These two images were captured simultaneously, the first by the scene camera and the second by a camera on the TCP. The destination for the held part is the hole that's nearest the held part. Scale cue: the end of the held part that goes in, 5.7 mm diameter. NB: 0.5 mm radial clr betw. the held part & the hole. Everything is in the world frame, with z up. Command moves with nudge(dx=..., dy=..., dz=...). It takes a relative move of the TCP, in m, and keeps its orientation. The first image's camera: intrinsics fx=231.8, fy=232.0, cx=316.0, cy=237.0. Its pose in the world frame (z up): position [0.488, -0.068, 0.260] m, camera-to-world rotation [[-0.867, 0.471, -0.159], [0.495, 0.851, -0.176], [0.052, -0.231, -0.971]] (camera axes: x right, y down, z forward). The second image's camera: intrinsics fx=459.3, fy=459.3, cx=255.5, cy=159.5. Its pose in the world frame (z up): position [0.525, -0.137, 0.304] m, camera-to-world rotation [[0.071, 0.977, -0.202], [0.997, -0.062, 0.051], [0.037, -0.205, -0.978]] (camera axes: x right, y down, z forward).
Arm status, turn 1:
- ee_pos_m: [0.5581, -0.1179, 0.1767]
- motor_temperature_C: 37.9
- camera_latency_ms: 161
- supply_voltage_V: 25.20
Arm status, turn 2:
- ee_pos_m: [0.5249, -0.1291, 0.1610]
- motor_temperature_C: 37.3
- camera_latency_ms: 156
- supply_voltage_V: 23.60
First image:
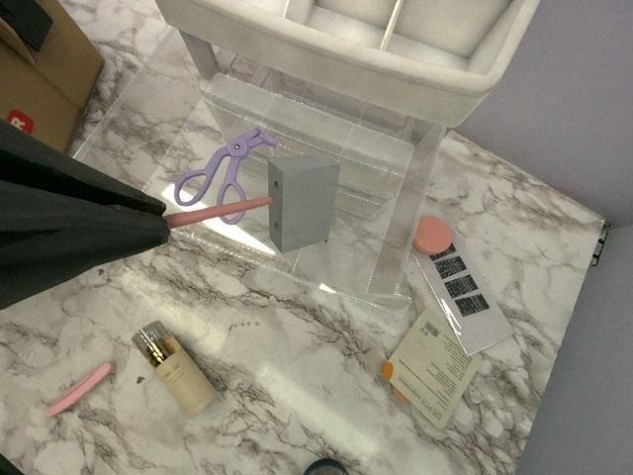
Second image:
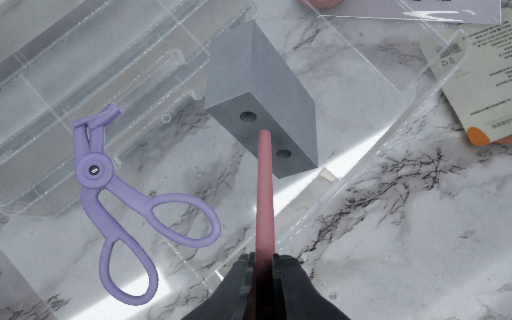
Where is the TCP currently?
[0.5249, -0.1291, 0.1610]
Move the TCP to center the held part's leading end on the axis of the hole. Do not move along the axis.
nudge(dx=-0.0016, dy=-0.0066, dz=0.0021)
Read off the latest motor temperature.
37.3 C
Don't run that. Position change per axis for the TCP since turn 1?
[-0.0332, -0.0112, -0.0157]
